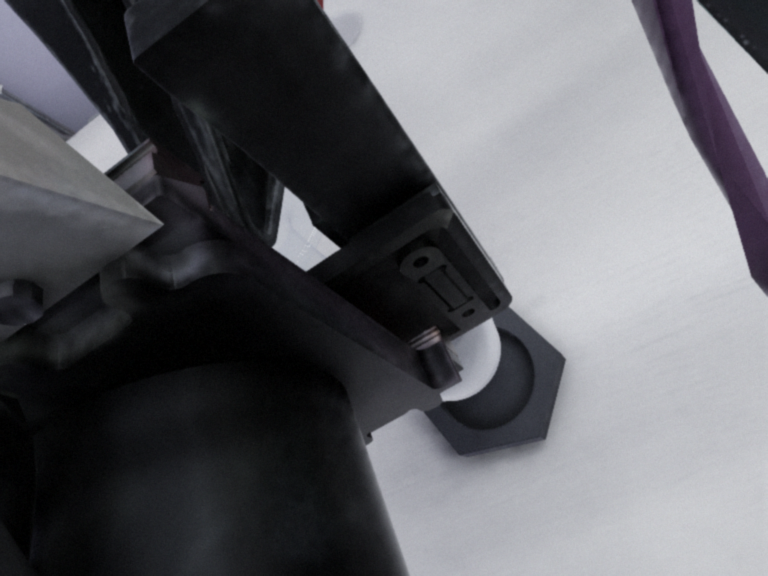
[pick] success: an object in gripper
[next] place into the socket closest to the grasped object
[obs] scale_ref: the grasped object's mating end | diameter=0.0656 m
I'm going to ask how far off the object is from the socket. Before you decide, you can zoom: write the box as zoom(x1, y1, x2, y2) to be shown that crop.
zoom(230, 180, 590, 540)
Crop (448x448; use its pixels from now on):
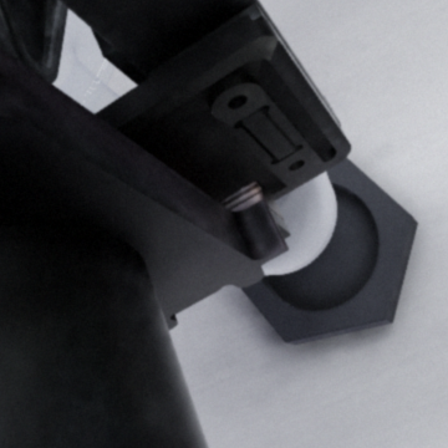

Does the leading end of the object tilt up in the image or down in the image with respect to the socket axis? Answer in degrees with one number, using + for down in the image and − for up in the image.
0

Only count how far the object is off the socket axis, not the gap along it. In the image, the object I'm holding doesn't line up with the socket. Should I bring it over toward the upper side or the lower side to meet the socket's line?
lower

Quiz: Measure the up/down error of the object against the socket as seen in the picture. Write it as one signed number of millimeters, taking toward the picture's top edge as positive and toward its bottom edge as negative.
+14 mm

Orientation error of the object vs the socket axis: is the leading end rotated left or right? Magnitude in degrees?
0°

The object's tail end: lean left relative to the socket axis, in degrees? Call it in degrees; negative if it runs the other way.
0

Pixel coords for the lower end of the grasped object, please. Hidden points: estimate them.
(277, 213)

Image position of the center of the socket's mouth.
(313, 243)

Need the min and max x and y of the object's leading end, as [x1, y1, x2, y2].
[221, 155, 337, 274]

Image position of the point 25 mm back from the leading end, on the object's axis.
(258, 201)

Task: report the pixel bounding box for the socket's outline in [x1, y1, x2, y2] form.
[253, 181, 378, 310]

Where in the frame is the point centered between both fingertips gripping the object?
(2, 7)

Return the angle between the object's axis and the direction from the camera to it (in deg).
25

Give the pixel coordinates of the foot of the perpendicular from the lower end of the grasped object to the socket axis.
(302, 237)

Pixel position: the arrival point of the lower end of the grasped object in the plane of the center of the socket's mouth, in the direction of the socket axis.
(288, 220)
